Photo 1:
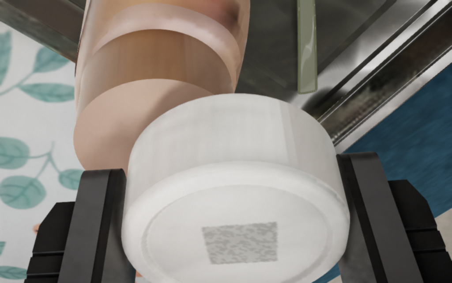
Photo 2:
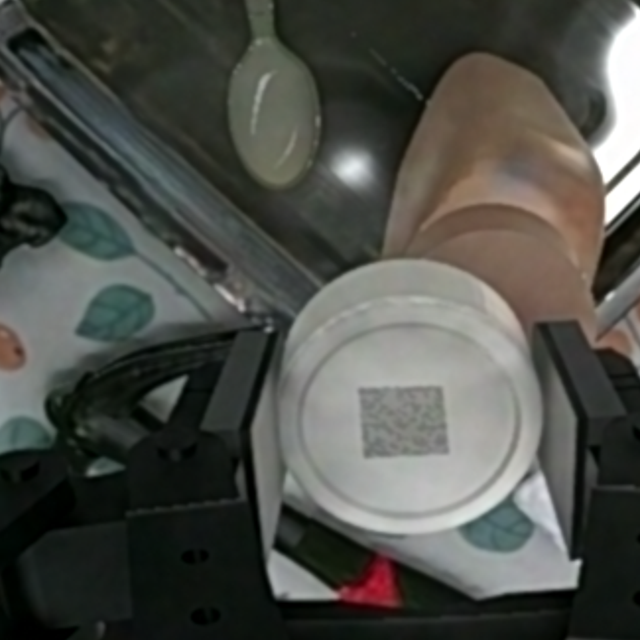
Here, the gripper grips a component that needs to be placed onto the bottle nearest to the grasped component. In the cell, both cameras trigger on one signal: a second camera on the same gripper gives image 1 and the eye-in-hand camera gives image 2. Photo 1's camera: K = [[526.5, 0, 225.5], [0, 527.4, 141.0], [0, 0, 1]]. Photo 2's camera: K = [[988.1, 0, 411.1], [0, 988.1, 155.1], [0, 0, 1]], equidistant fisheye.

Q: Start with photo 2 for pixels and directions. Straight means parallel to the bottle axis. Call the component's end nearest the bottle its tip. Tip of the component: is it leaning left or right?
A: Left.

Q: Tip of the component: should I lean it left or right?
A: Right.

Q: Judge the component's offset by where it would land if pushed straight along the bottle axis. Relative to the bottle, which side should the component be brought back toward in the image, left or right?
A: Right

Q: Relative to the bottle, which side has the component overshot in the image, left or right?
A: Left

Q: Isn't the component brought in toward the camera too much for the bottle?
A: No

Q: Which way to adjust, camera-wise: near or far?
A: Near.
